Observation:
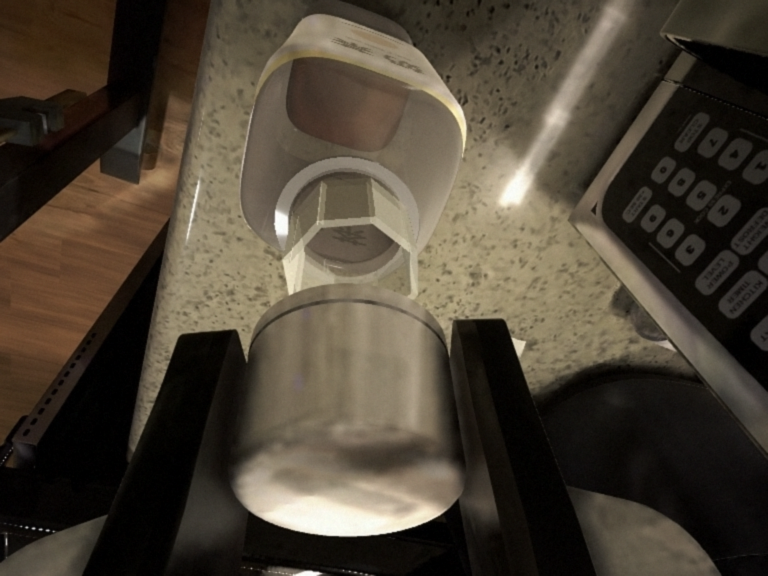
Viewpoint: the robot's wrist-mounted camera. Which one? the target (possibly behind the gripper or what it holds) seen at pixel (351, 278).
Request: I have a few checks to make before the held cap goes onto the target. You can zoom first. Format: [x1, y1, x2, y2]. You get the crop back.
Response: [140, 146, 570, 576]
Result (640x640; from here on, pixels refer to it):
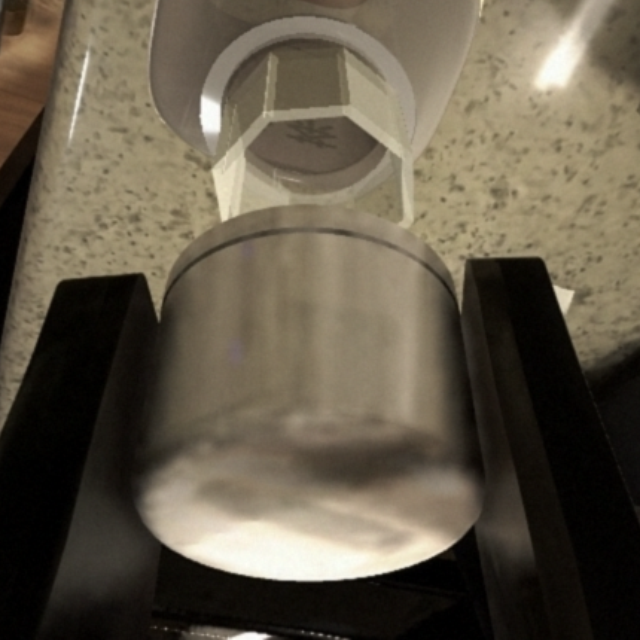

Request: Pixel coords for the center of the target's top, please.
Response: [314, 196]

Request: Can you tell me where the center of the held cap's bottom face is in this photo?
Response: [312, 308]

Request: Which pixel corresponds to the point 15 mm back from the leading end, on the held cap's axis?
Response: [310, 434]

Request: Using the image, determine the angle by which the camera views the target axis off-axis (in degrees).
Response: 33

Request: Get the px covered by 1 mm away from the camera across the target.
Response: 6.7

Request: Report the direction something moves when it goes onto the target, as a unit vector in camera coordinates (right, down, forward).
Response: [-0.06, -0.56, 0.83]

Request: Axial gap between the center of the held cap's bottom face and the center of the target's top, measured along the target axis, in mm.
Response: 18.2 mm

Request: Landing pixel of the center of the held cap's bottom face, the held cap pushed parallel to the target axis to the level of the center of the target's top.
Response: [312, 213]

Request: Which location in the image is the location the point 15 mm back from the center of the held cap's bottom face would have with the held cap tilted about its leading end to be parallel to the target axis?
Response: [312, 419]

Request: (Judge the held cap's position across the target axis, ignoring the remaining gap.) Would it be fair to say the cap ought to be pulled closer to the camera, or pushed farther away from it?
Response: pulled

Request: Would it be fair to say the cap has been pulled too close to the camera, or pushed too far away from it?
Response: pushed

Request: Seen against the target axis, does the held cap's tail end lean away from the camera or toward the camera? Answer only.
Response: away
